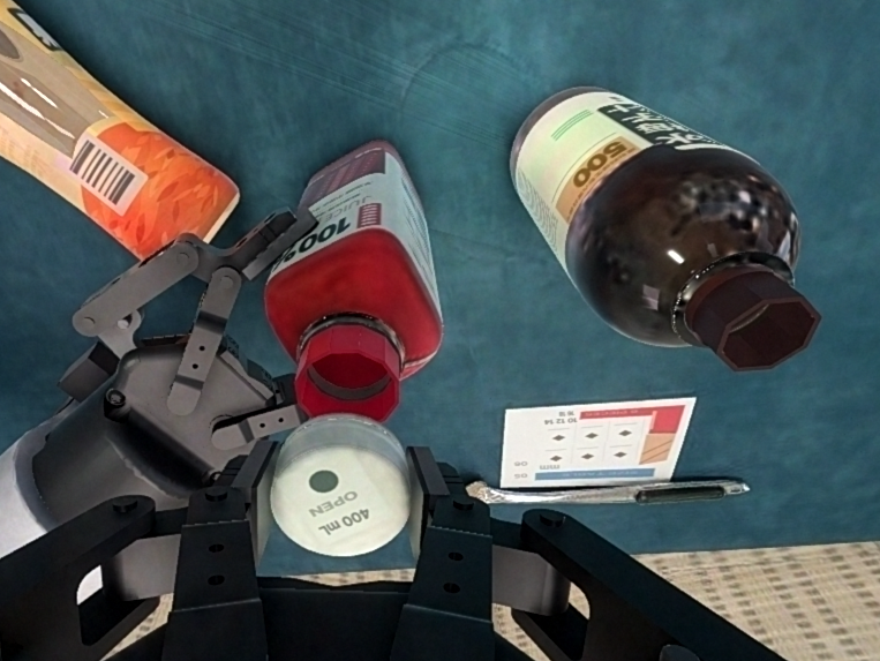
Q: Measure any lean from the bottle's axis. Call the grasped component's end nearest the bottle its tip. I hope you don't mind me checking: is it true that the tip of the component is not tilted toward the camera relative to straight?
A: Yes

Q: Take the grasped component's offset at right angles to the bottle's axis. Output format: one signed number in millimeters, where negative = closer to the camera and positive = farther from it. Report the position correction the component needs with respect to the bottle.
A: -14.5

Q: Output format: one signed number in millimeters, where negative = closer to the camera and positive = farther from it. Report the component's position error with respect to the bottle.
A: 14.5
